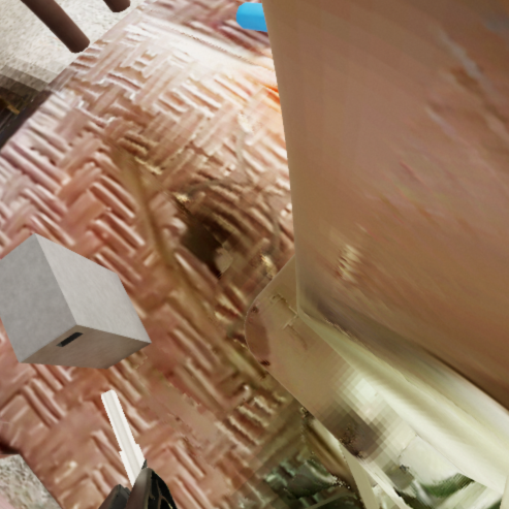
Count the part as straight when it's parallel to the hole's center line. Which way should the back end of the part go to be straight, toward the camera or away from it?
Away from the camera, by 8°.
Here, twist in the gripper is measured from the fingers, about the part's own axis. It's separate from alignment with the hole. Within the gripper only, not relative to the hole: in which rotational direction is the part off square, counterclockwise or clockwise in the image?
Clockwise
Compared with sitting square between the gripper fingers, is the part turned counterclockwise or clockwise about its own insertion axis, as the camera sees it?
Clockwise
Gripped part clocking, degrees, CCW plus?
-10°
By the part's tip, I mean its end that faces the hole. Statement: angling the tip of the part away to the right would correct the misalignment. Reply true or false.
false
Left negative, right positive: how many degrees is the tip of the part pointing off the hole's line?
3°
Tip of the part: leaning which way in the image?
Right
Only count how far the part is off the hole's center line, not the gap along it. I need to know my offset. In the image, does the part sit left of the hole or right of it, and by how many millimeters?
Right of it, 5.0 mm
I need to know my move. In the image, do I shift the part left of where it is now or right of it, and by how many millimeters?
Left of it, 5.0 mm
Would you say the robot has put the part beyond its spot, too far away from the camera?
Yes
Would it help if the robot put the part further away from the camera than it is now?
No
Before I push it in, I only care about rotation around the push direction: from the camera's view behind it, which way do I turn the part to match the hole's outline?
Counterclockwise
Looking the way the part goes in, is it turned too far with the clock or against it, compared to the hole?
With it
